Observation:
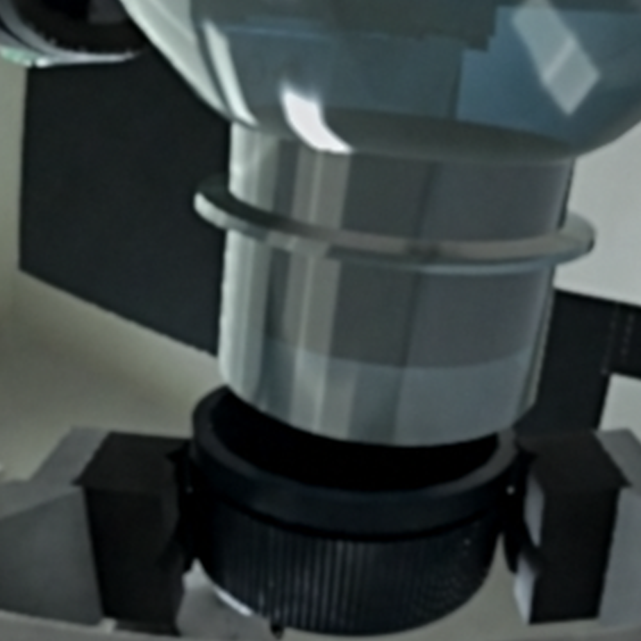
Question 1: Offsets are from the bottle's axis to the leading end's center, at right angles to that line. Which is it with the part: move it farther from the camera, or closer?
Move it closer to the camera, 10 mm.
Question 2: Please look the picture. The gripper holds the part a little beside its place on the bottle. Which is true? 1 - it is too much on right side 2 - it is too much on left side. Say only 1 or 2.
2
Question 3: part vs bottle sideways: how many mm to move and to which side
2 mm, right
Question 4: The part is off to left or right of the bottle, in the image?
Left
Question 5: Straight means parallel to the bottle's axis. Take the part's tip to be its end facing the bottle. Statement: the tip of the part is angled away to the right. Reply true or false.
false
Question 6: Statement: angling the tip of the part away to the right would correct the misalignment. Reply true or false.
true
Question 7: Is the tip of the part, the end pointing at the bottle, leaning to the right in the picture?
No
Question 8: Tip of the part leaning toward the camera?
No
